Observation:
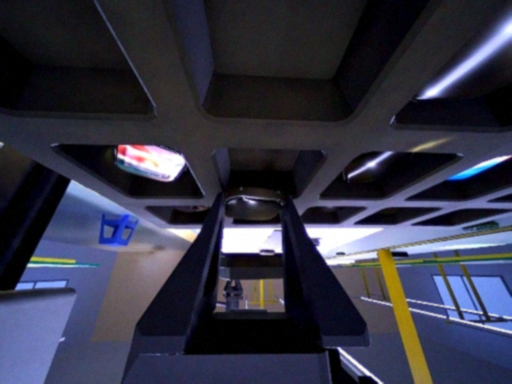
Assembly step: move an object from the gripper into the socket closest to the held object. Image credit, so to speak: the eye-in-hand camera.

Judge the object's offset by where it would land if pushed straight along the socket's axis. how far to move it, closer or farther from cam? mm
closer, 20.1 mm
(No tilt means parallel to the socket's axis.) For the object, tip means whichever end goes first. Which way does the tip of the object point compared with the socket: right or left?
Right
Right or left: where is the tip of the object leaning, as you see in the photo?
right
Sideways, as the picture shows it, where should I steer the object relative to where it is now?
Further right
